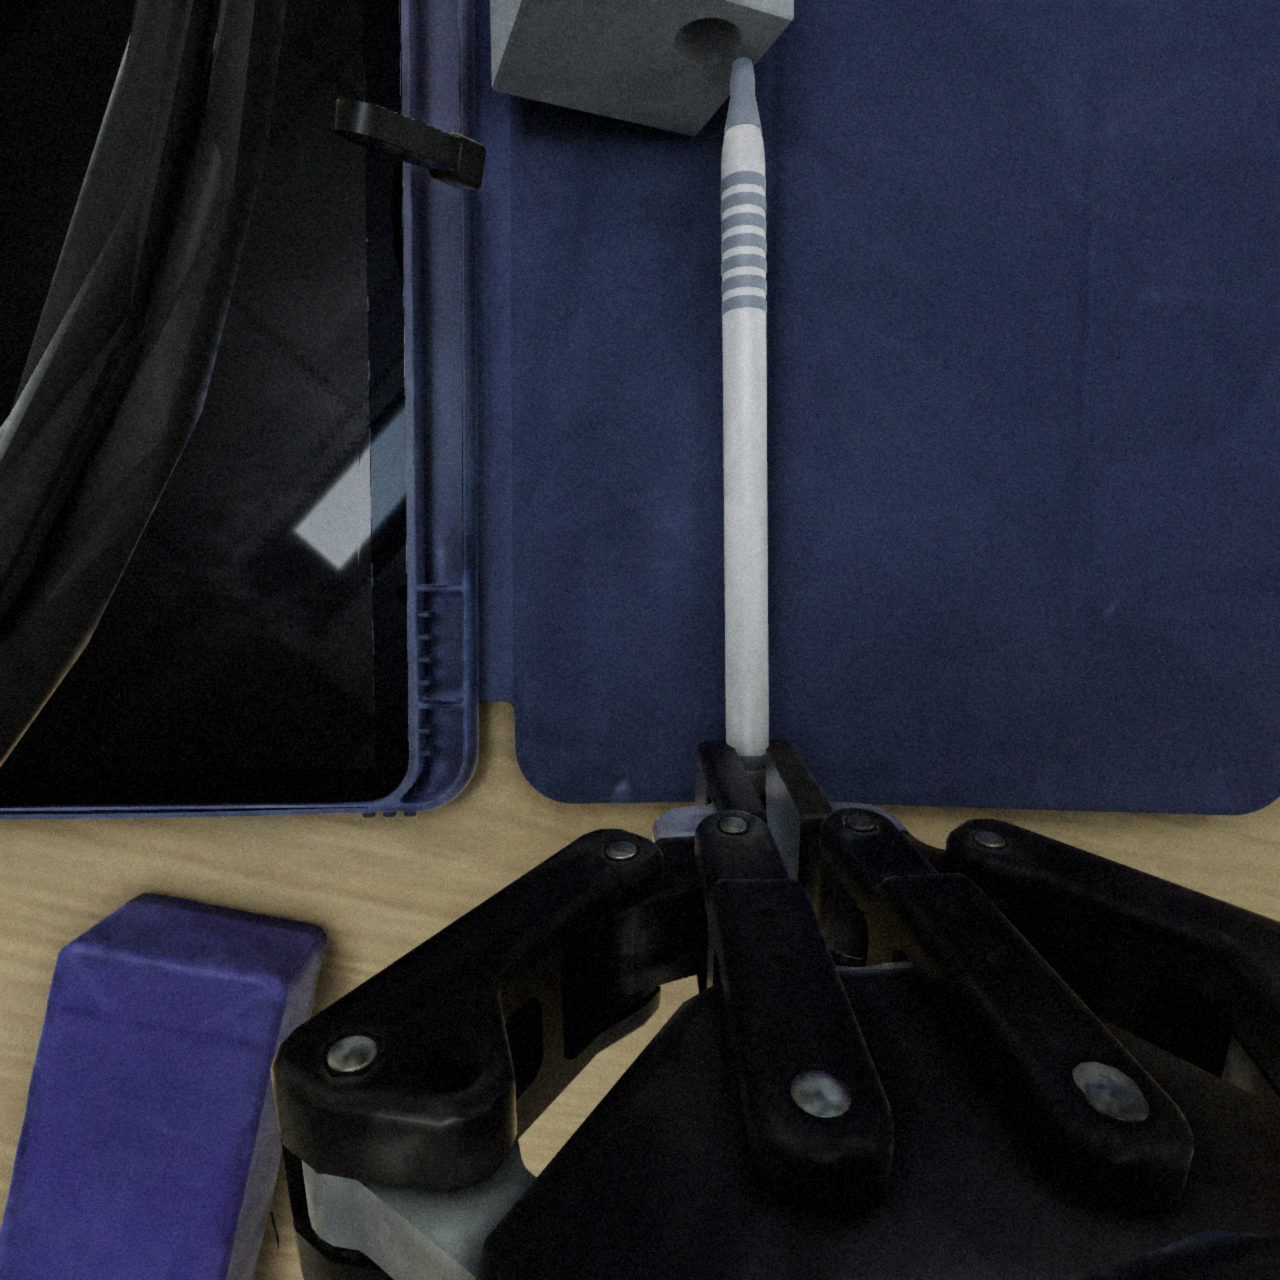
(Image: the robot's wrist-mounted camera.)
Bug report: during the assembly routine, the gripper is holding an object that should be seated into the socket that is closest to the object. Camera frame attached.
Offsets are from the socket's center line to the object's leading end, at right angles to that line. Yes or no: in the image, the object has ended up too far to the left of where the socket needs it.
No
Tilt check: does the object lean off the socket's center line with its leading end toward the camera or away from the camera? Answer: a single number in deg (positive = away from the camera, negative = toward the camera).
2
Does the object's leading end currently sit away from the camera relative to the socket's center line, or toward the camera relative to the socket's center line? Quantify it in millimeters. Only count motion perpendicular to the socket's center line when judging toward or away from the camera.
away, 3 mm
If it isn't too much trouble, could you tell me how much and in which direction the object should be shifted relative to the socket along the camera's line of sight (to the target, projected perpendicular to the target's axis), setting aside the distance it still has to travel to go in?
3 mm toward the camera
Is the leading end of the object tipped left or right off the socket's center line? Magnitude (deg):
left, 1°
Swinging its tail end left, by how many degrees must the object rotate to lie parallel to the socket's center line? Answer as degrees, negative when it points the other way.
1
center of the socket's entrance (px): (707, 42)
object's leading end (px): (742, 60)
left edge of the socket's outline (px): (673, 45)
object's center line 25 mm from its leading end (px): (743, 187)
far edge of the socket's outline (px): (708, 65)
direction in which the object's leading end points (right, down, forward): [-0.02, -1.00, -0.04]
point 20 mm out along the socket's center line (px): (707, 148)
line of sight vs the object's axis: 56°
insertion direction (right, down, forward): [-0.01, -1.00, -0.08]
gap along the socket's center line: 2 mm
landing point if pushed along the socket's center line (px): (742, 50)
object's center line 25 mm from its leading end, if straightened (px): (742, 189)
